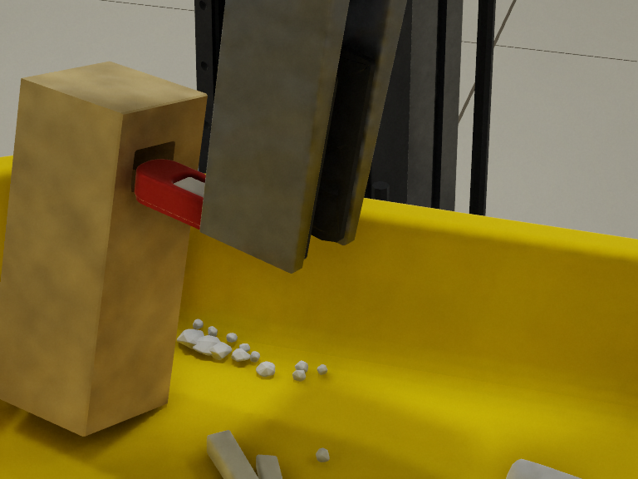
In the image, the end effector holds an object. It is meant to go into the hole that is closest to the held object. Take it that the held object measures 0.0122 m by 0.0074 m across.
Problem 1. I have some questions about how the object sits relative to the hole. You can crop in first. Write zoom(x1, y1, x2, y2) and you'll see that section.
zoom(40, 70, 220, 250)
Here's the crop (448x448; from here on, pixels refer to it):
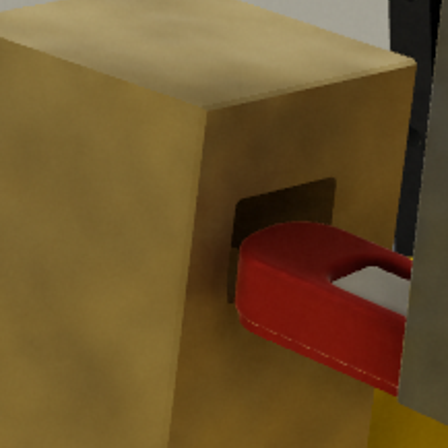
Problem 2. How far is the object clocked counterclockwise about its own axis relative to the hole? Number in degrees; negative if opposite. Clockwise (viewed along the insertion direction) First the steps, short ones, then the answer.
Across its leading end, its midline runs from (253,299) to (260,227)
Matched to the hole, that would run from (250,300) to (263,226)
So it's rolled about 7° counterclockwise
Answer: 7
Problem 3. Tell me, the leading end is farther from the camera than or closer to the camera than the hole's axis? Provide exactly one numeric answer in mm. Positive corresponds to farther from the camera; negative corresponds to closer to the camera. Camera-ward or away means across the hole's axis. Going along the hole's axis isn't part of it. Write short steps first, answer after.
Leading end at (256,263), hole at (281,239)
Gap along the axis ≈ 2.4 mm
Pushed straight in, it lands at (236,256)
Its miss has a component of 36.1 px closer to the camera
Scale that way ≈ 6.24 px/mm
Offset = 36.1 / 6.24 = 5.8 mm
Answer: -5.8
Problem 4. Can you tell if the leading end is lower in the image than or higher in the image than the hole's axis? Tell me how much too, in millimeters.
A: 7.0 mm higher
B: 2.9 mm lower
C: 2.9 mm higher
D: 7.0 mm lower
B
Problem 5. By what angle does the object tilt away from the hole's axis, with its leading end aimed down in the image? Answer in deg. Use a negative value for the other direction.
-3
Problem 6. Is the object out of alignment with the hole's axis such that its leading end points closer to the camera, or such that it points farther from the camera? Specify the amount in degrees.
2° closer
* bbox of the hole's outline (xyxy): [223, 175, 337, 305]
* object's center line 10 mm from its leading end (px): (340,300)
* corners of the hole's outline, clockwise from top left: (236,200), (337,175), (324,278), (223,305)
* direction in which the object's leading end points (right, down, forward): [-0.81, -0.35, 0.48]
